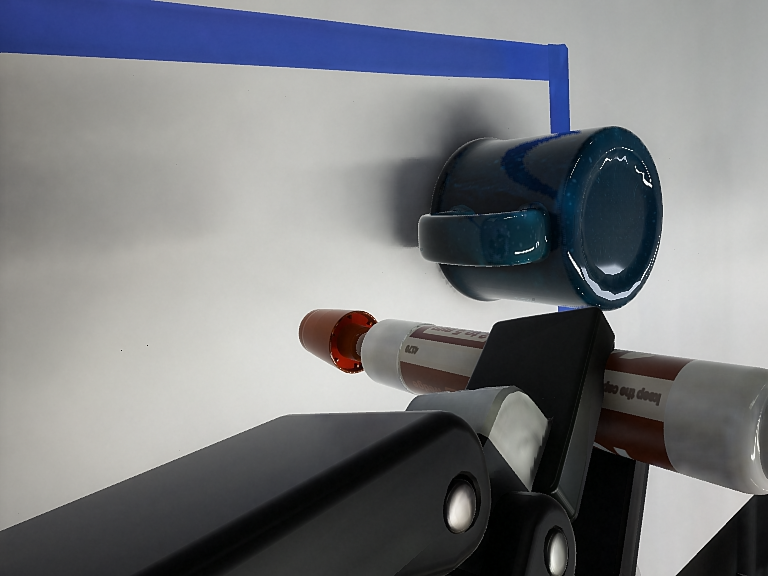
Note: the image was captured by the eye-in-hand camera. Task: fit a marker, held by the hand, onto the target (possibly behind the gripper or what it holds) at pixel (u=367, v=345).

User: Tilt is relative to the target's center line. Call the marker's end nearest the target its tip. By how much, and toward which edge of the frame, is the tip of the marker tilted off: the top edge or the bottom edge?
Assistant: 2° toward the bottom edge

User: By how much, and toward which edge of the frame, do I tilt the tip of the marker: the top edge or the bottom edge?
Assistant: 2° toward the top edge

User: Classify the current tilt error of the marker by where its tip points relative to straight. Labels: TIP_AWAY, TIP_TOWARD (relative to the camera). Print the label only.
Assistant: TIP_AWAY
